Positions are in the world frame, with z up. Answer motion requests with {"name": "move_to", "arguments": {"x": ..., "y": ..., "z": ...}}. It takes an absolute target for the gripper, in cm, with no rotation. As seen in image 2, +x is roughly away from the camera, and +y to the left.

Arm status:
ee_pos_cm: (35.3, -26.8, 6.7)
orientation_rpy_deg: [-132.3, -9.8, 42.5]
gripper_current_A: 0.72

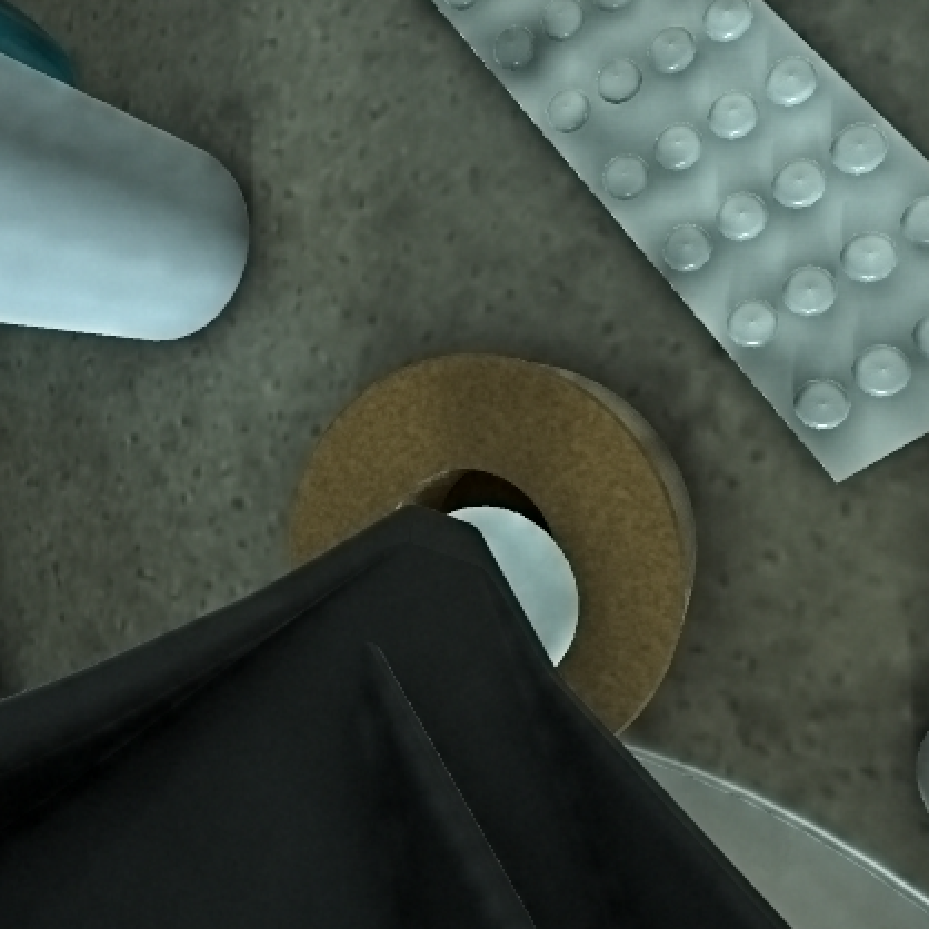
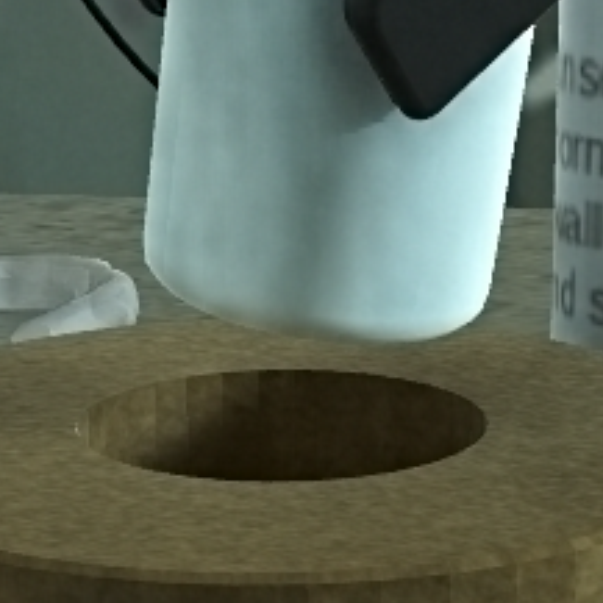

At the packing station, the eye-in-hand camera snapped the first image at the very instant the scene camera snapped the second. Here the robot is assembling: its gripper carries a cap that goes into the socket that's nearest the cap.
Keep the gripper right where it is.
{"name": "move_to", "arguments": {"x": 35.3, "y": -26.8, "z": 6.7}}
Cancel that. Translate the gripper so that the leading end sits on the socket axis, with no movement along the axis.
{"name": "move_to", "arguments": {"x": 34.4, "y": -26.5, "z": 6.7}}
